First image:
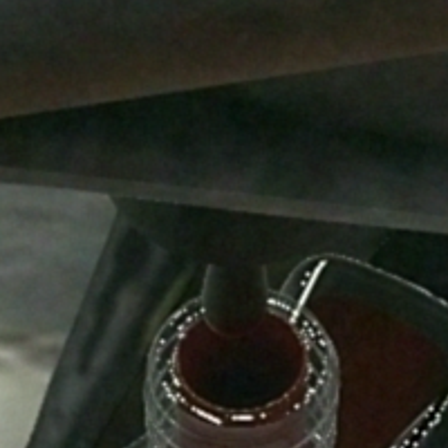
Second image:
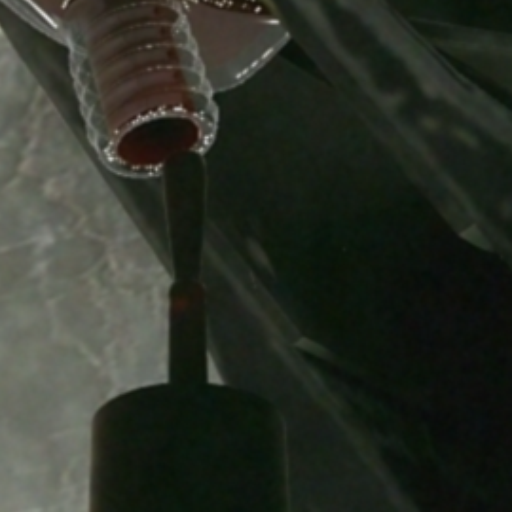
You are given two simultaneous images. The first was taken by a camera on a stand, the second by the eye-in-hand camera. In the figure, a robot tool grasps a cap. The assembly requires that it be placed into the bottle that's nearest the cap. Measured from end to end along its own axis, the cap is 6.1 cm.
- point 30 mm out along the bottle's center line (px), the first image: (256, 28)
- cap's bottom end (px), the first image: (234, 312)
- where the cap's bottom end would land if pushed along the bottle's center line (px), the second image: (178, 136)
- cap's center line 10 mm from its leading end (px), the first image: (236, 247)
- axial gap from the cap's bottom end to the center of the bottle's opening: 2 mm
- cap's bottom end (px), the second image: (184, 157)
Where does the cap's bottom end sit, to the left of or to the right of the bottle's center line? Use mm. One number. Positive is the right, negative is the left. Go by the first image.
-1
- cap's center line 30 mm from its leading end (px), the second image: (186, 488)
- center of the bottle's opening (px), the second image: (158, 142)
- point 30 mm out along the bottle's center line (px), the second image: (240, 462)
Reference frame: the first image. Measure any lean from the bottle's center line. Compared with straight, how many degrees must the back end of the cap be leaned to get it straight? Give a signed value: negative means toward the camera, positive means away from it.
+13°
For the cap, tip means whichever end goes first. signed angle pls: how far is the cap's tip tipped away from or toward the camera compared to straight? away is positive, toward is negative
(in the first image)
+13°
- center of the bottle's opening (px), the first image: (240, 357)
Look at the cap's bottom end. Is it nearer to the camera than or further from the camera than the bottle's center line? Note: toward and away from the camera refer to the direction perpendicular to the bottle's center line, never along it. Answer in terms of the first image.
further
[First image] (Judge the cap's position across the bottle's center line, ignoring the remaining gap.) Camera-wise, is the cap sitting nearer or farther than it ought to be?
farther
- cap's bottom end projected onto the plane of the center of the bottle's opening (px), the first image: (233, 332)
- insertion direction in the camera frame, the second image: [-0.20, -0.76, 0.62]
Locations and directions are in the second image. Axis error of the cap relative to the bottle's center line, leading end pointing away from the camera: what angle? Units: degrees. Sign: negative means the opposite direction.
3
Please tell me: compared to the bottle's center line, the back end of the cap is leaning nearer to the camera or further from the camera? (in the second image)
nearer
